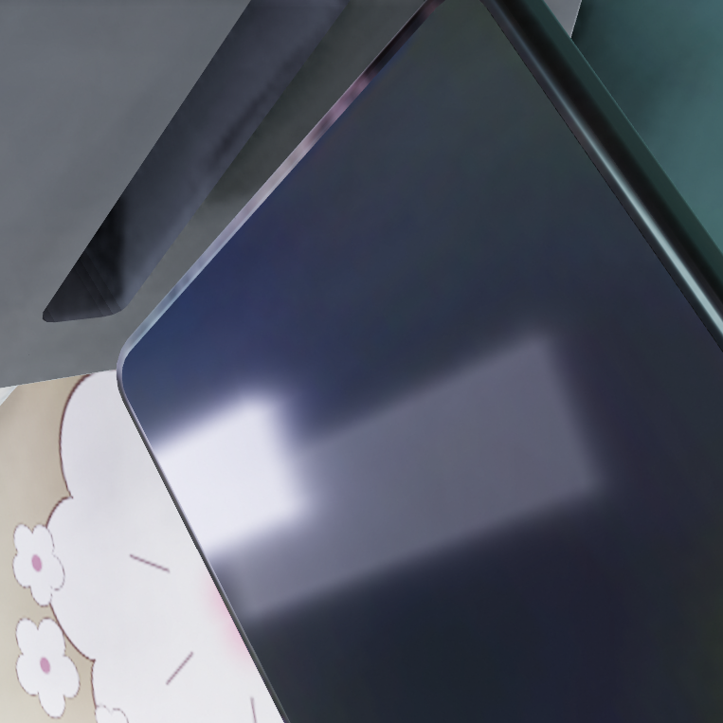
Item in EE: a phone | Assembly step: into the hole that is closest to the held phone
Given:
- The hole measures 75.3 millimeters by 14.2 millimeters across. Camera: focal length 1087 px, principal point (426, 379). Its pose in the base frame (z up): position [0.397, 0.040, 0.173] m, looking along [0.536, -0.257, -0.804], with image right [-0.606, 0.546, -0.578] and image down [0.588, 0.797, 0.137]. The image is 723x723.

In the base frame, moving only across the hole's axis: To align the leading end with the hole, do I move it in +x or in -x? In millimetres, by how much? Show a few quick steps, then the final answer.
Move right ≈ -2.7 mm, along [-0.82, 0.00, -0.57]
Move away from the camera ≈ 3.7 mm, along [0.57, 0.00, -0.82]
x: -2.7 × -0.82 + 3.7 × 0.57 = 4.3 mm
=> +x, 4.3 mm
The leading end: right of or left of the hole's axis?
Right
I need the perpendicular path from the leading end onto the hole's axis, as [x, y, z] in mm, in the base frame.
[4.3, 0.0, -1.5]
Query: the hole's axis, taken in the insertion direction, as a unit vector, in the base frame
[0.00, -1.00, 0.00]
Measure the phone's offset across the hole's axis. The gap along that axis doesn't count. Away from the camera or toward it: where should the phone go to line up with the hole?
Away from it
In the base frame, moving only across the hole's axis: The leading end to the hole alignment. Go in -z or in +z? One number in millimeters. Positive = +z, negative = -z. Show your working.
Move right ≈ -2.7 mm, along [-0.82, 0.00, -0.57]
Move away from the camera ≈ 3.7 mm, along [0.57, 0.00, -0.82]
z: -2.7 × -0.57 + 3.7 × -0.82 = -1.5 mm
=> -1.5
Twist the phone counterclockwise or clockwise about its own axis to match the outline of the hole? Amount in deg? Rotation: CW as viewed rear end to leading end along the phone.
Counterclockwise, 2 deg
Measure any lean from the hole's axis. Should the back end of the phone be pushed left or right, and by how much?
Right, 4°
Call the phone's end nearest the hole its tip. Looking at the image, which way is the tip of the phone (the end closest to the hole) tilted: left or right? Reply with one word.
right
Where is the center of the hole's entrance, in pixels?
(215, 125)
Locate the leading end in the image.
(284, 186)
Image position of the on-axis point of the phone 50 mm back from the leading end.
(510, 573)
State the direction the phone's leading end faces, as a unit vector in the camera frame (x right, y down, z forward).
[-0.49, -0.83, 0.27]
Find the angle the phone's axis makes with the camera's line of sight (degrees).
62 deg
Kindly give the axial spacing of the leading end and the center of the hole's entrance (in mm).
13.6 mm
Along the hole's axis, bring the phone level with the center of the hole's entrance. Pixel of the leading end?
(224, 98)
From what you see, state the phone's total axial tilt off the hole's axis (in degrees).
4 deg
